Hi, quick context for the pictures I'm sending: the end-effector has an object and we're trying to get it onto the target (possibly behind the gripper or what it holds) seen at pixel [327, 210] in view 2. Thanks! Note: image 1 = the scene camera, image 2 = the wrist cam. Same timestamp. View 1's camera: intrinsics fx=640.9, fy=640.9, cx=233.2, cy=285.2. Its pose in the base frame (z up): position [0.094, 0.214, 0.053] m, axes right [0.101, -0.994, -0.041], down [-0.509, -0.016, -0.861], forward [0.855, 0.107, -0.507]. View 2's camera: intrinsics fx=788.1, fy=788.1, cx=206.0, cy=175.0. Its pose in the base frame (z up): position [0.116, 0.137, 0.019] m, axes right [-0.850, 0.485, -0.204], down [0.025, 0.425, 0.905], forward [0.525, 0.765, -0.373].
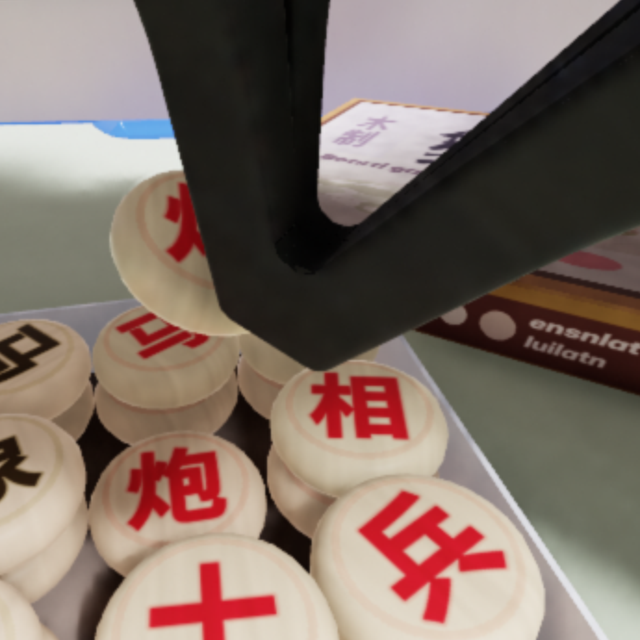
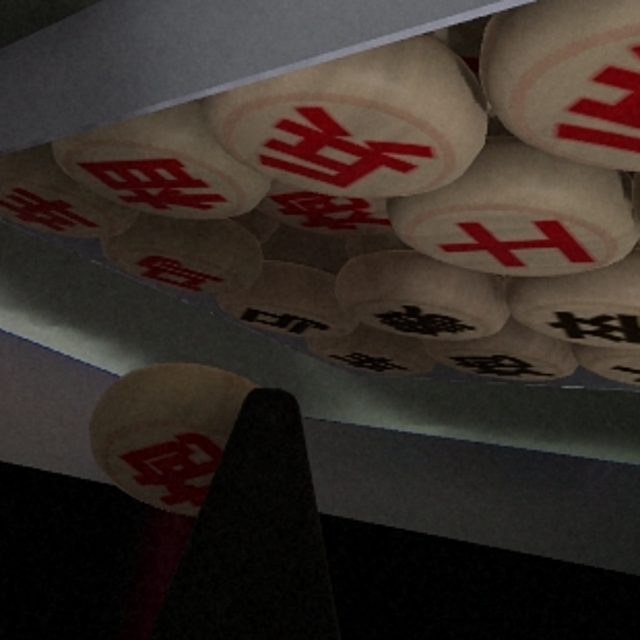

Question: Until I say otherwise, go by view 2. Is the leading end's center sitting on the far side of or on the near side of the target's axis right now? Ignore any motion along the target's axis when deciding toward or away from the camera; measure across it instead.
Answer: Far side
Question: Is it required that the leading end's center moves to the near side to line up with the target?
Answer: Yes
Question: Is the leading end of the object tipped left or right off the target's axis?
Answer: Left
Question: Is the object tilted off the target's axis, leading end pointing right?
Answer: No
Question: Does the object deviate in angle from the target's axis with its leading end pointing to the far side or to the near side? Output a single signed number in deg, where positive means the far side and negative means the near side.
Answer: 27.2
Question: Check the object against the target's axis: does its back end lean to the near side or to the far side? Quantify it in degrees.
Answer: 27.2° to the near side
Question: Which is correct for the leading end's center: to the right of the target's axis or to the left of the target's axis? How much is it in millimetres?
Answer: 12 mm left
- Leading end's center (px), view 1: [201, 268]
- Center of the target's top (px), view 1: [176, 484]
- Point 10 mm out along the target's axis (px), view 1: [169, 434]
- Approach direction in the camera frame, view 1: [0.04, 0.86, 0.51]
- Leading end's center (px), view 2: [199, 416]
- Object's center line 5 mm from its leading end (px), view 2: [192, 450]
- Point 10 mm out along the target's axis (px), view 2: [317, 278]
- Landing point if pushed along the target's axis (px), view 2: [243, 199]
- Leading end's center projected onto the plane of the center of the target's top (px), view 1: [213, 432]
